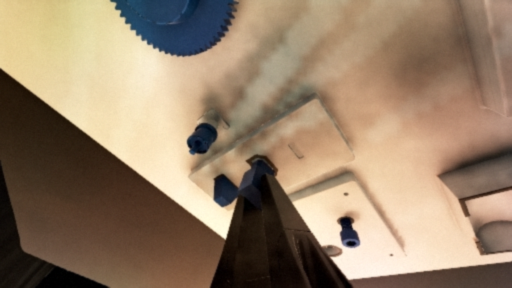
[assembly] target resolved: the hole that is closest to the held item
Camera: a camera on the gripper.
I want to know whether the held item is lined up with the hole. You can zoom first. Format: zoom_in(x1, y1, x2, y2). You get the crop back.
zoom_in(210, 110, 310, 210)
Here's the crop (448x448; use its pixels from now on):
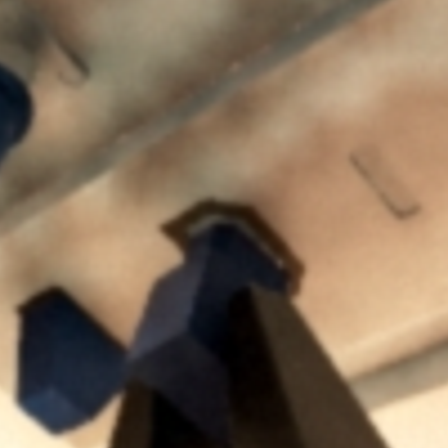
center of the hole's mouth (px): x=240, y=256
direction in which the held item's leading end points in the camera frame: [0.21, -0.56, 0.80]
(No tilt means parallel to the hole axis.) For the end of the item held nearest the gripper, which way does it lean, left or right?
left
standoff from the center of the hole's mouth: 3.3 mm
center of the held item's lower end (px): x=244, y=260
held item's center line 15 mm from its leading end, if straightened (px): x=231, y=331
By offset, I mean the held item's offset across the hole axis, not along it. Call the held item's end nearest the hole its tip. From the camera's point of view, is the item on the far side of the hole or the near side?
The near side
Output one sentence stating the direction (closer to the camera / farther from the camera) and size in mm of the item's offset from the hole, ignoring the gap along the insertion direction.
The item is 2.4 mm closer to the camera.
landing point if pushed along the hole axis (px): x=247, y=246
